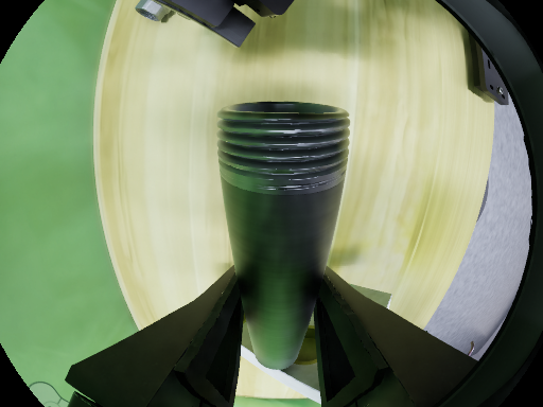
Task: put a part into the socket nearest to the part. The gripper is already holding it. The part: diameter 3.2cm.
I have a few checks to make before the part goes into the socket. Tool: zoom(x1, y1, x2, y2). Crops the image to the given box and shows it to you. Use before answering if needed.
zoom(110, 137, 380, 407)
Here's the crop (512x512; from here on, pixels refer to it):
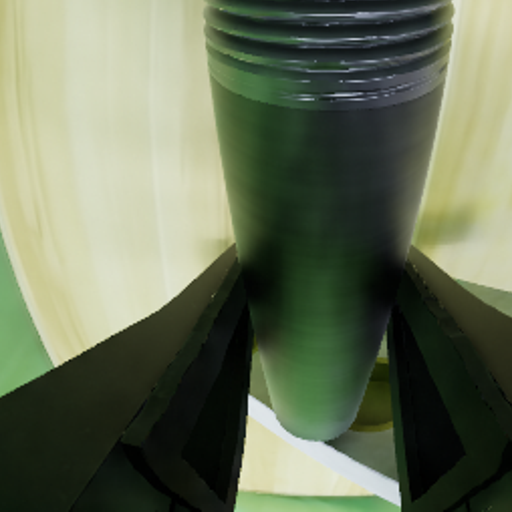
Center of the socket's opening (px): (371, 392)
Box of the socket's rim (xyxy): [330, 362, 413, 426]
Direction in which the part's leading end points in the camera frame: [0.00, 0.85, 0.53]
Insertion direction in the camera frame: [0.14, 0.95, 0.29]
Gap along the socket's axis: 6.3 mm
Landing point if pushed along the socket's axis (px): (317, 411)
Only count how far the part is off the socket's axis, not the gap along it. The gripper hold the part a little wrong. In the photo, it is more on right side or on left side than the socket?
Left side
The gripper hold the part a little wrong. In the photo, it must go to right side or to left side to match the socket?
Right side
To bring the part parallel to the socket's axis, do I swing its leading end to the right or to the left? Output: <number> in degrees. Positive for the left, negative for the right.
-7
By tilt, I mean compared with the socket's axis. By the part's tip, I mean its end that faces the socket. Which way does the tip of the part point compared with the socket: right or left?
Left
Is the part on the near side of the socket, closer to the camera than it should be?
Yes
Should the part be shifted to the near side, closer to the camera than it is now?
No
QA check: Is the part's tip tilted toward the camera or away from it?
The tip is tilted 16° away from the camera.
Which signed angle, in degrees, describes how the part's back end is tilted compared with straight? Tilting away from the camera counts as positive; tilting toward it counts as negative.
-16°
